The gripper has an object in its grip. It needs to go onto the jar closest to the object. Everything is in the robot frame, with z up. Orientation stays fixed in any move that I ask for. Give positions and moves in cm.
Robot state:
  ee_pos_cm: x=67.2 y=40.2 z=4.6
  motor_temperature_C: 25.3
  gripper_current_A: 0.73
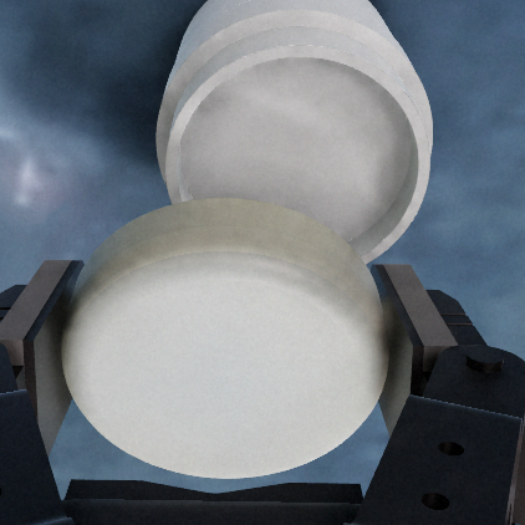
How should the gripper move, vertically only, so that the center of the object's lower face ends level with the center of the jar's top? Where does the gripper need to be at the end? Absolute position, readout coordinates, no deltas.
x=67.2 y=40.2 z=4.3
